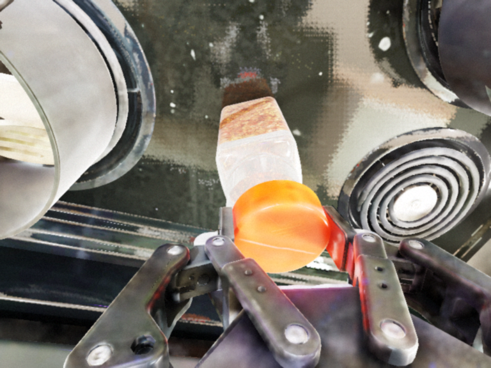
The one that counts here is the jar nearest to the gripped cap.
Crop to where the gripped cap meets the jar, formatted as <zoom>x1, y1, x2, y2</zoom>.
<zoom>180, 120, 340, 280</zoom>
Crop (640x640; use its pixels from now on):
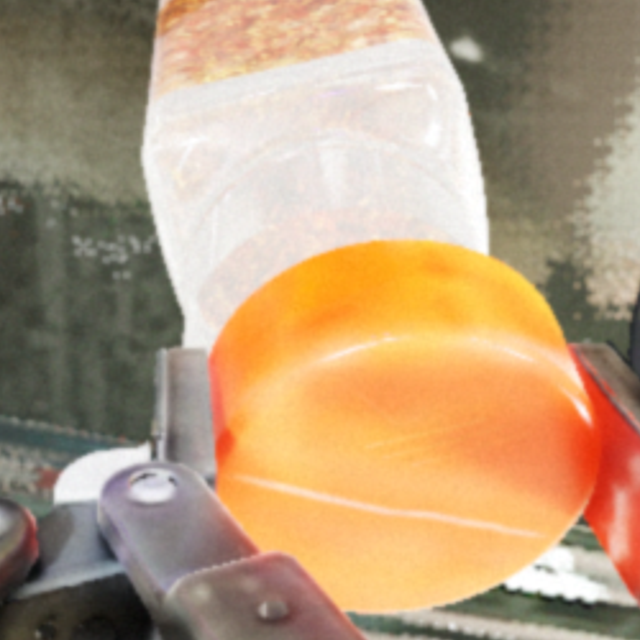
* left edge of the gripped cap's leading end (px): (204, 418)
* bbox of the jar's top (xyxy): [184, 209, 503, 467]
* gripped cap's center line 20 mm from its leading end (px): (404, 482)
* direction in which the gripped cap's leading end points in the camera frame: [-0.07, -0.58, 0.81]
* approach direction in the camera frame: [-0.04, -0.53, 0.85]
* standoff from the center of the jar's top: 6 mm
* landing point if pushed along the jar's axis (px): (376, 361)
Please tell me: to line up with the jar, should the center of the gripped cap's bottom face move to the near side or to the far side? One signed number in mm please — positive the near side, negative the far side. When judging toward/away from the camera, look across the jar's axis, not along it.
4
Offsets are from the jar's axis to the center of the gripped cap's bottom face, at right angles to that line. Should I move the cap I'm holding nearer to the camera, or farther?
I should move it nearer.
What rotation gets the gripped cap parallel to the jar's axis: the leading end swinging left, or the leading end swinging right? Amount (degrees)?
right, 1°
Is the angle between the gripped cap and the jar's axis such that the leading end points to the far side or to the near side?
near side
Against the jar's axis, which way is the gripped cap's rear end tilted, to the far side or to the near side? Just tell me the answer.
far side
